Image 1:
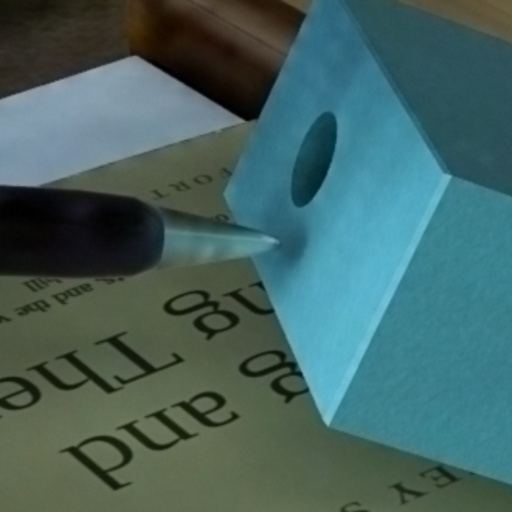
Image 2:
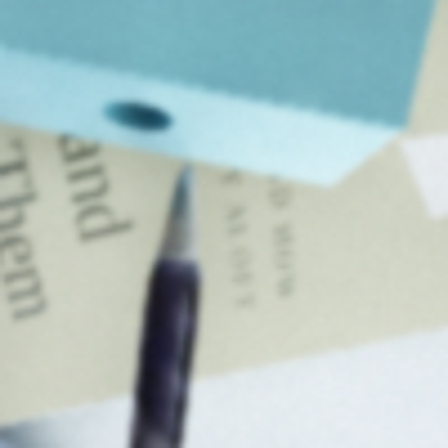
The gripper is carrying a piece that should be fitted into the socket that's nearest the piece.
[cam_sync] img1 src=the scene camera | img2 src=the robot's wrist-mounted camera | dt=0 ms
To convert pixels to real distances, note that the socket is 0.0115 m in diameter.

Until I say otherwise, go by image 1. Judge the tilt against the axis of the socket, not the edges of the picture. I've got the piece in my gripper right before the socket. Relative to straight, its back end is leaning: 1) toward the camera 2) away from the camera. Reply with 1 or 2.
1
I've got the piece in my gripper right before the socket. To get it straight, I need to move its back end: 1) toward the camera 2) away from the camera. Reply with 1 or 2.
2
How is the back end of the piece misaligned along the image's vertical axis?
Tilted down
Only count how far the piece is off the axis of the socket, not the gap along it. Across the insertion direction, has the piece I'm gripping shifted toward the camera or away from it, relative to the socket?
It has shifted toward the camera.
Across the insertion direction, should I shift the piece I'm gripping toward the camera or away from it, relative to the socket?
I should shift it away from the camera.
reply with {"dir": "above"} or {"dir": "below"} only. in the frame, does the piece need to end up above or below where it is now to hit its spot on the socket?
{"dir": "above"}
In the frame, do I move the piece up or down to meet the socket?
up
